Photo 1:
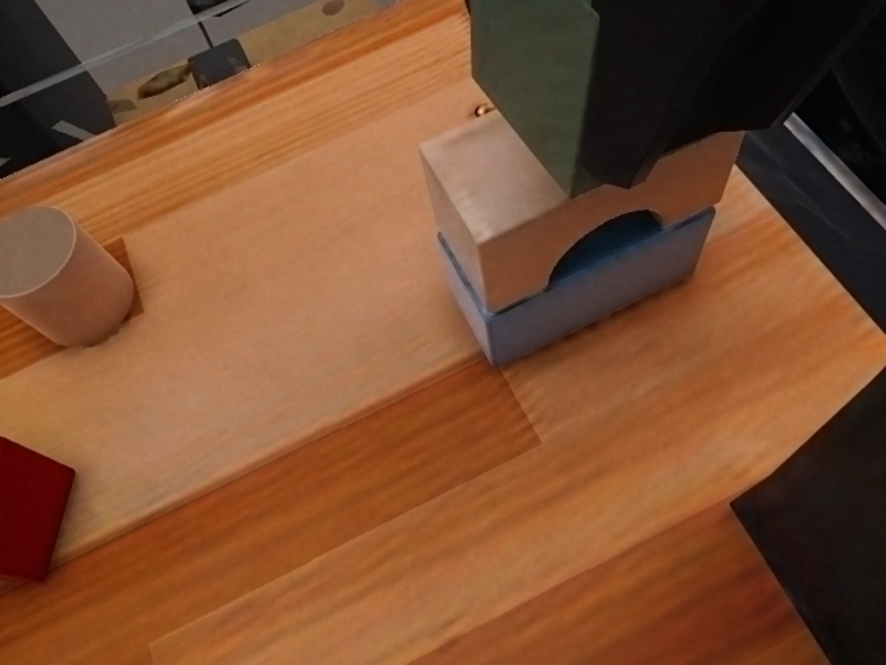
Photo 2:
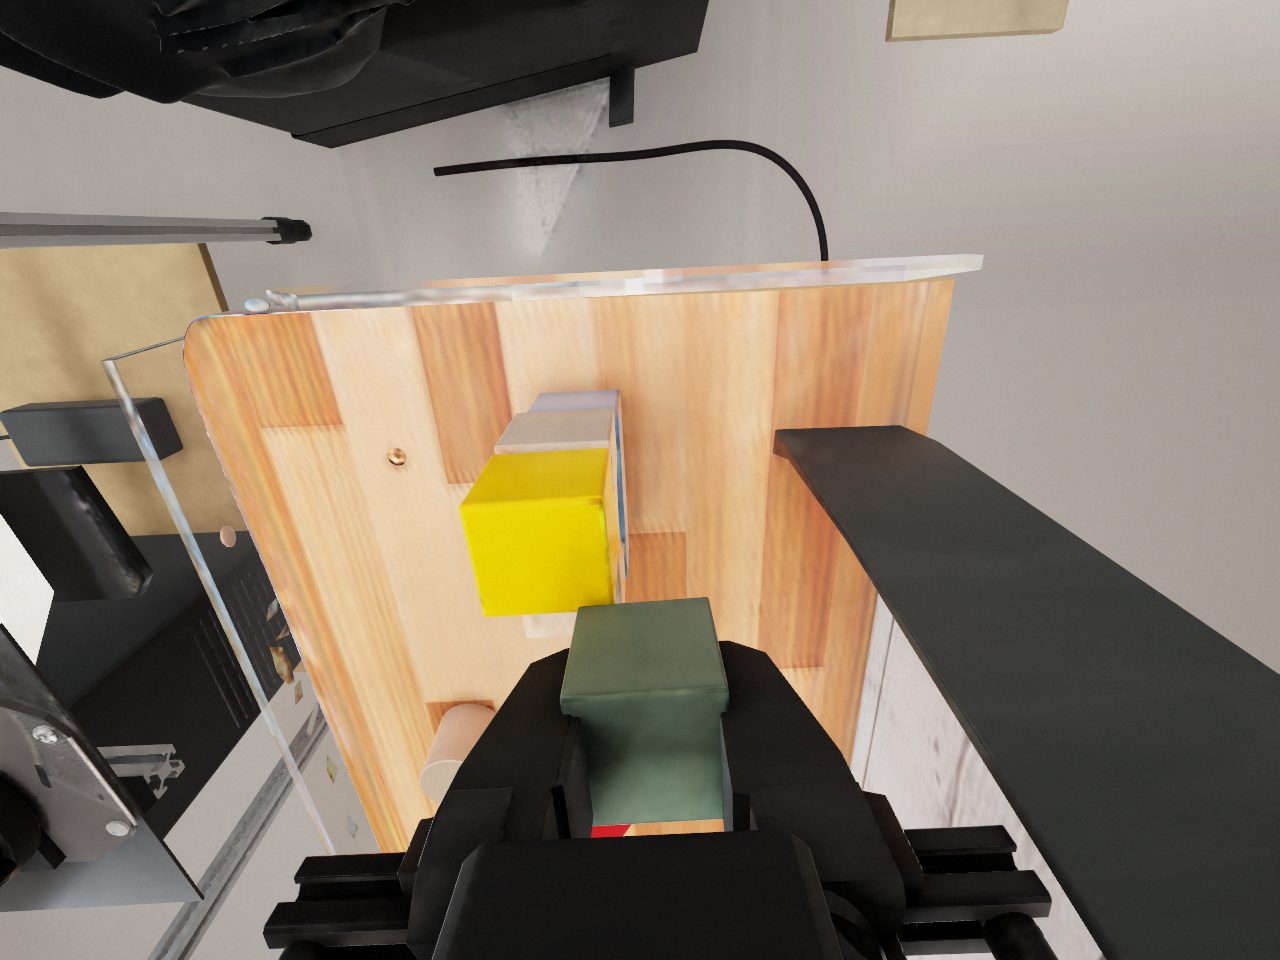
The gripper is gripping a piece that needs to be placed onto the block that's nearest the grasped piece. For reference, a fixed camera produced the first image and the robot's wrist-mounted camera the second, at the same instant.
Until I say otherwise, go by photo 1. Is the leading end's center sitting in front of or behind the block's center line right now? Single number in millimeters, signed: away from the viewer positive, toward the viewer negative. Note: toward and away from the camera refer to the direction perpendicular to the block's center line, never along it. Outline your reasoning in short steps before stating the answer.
Photo 1: leading end at [604, 99], block at [515, 158]
Photo 2: leading end at [648, 657], block at [569, 594]
Let g be the gap along the axis, d the offset away from photo 1's camera, and s the offset to the right in photo 1
s ≈ 15.0 mm
In photo 1 it looks 7.3 mm out along the axis: 0.65 g + 0.76 d - 0.06 s = 7.3
In photo 2 it looks 19.8 mm across the axis (right is positive): -0.96 d + 0.27 s = 19.8
Solving: g = 31.8 mm, d = -16.4 mm
Final answer: -16.4
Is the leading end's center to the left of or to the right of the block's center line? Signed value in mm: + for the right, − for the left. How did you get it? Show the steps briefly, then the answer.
Leading end at [604, 99], block at [515, 158]
Gap along the axis ≈ 31.9 mm
Pushed straight on, it lands at [593, 224]
Its miss has a component of 78.0 px to the right
Scale that way ≈ 5.2 px/mm
Offset = 78.0 / 5.2 = 15.0 mm
Final answer: +15.0
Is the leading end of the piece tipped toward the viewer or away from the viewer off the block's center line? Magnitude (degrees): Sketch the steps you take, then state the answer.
If it were straight, the piece would be seen about 44° from end-on
It's seen about 48° from end-on
Its back end leans 48 - 44 = 4° away from the viewer, so its leading end points toward the viewer
Final answer: 4 degrees toward
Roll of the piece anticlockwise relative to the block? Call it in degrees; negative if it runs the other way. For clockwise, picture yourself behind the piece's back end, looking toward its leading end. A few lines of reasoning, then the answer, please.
Across its leading end, its midline runs from [516, 136] to [687, 63]
Matched to the block, that would run from [514, 133] to [689, 66]
So it's rolled about 2° anticlockwise
Final answer: +2
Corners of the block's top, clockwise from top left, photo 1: [415, 143], [548, 81], [623, 175], [477, 245]
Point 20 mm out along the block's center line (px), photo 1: [509, 83]
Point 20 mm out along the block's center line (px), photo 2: [561, 643]
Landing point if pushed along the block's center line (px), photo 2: [645, 575]
